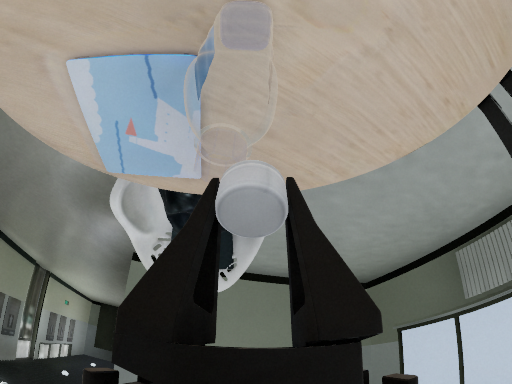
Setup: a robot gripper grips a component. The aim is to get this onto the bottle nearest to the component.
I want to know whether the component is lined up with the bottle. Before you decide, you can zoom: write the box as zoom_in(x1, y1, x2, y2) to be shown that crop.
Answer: zoom_in(160, 110, 340, 290)
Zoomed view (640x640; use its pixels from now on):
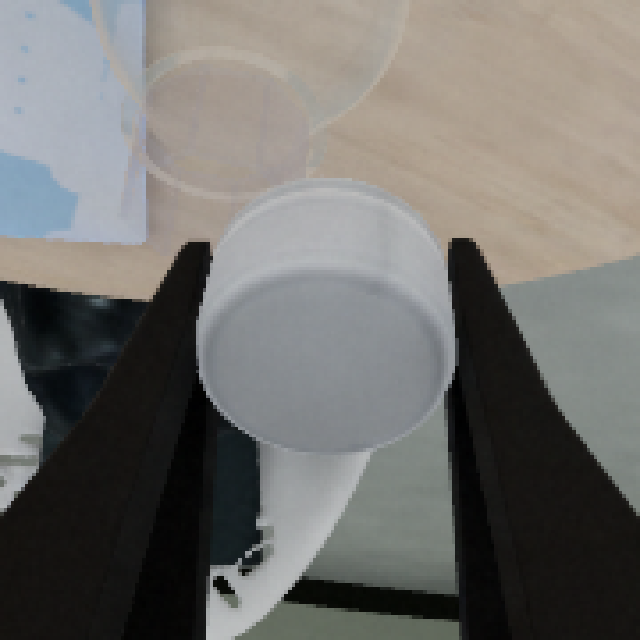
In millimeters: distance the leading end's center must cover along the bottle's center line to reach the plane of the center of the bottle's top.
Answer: 7.2 mm
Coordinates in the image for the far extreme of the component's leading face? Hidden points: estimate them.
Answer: (316, 354)
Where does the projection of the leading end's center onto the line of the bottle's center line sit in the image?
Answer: (202, 253)
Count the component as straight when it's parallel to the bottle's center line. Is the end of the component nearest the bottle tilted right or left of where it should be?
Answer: right
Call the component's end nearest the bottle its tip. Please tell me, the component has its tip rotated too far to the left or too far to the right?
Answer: Too far to the right.
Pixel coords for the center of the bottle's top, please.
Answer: (208, 213)
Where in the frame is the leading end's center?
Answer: (329, 269)
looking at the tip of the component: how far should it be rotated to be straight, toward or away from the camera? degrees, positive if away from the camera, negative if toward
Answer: -20°
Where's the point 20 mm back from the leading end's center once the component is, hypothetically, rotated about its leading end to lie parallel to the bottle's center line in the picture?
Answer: (323, 397)
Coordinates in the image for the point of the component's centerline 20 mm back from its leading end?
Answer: (324, 363)
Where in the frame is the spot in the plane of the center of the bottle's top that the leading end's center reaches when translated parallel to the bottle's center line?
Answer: (332, 229)
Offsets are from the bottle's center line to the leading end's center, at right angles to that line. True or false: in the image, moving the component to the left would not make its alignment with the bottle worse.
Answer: True
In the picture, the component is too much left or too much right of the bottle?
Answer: Too much right
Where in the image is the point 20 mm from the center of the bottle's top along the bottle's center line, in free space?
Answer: (191, 332)
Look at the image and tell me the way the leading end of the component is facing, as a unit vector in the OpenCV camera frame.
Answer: [0.02, -0.59, 0.81]
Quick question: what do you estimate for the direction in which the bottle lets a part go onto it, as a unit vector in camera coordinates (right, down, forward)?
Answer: [0.03, -0.83, 0.56]
